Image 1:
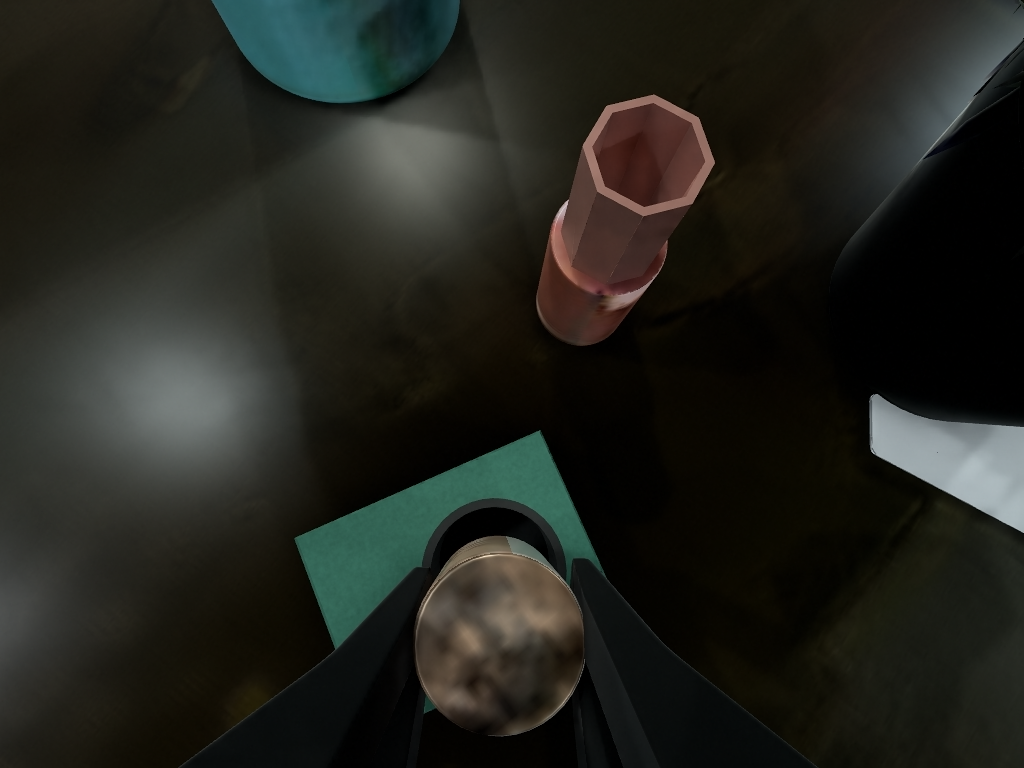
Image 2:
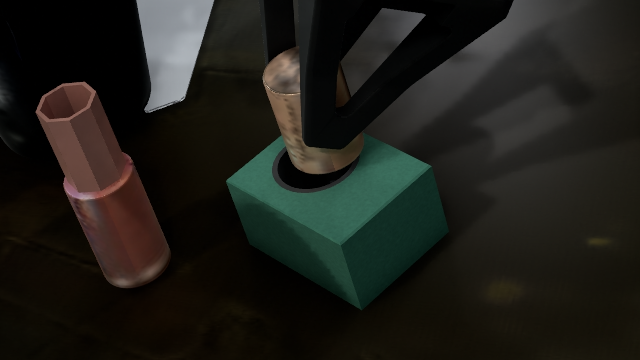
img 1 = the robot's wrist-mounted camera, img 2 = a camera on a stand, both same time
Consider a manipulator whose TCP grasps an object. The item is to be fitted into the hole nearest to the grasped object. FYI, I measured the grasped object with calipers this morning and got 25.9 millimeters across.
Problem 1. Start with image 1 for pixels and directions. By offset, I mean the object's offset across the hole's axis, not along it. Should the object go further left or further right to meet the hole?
left
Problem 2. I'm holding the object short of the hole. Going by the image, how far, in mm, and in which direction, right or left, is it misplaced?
1 mm, right
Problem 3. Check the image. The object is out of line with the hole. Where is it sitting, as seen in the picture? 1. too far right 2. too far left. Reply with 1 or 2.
1
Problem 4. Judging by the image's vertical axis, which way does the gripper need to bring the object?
Up
